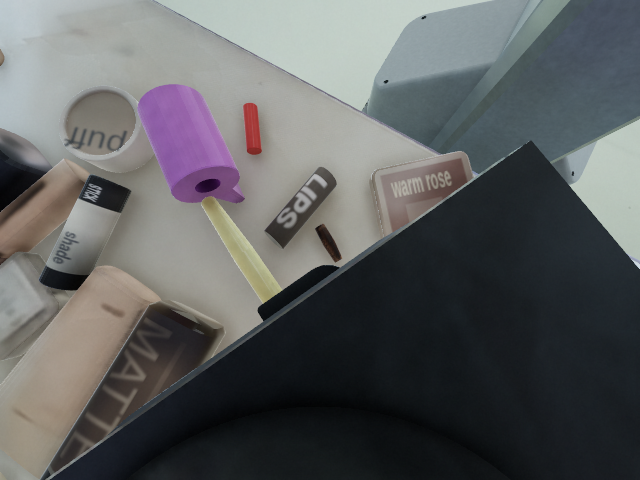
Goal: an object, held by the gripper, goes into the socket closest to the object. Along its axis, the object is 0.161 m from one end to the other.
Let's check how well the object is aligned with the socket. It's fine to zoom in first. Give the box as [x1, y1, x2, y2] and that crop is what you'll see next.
[150, 180, 260, 290]
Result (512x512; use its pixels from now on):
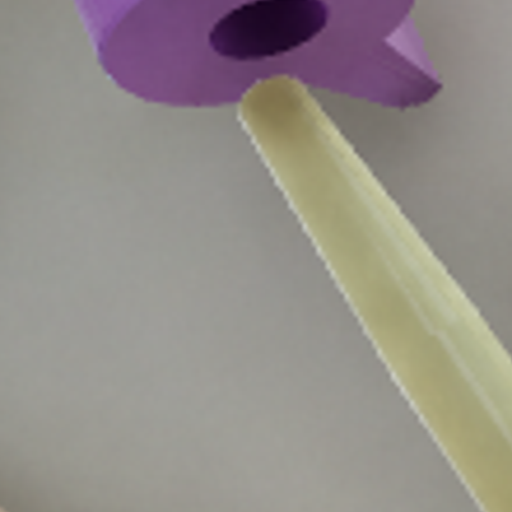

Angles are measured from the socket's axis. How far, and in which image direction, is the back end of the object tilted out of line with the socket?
10° to the right

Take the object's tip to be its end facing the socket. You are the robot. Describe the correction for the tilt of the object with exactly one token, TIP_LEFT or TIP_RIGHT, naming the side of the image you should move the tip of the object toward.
TIP_RIGHT
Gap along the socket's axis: 6 mm
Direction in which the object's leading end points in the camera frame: [-0.59, -0.80, 0.09]
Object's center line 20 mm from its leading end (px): [373, 246]

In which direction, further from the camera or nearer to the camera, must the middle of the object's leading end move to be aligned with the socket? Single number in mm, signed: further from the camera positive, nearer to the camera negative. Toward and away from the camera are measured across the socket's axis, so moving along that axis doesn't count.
-2

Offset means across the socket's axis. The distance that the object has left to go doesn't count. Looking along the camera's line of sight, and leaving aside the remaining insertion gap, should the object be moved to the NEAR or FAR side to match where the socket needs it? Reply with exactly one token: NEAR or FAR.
NEAR
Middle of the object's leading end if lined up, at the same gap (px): [290, 73]
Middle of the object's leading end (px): [264, 91]
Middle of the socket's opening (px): [270, 27]
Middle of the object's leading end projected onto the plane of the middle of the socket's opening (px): [244, 45]
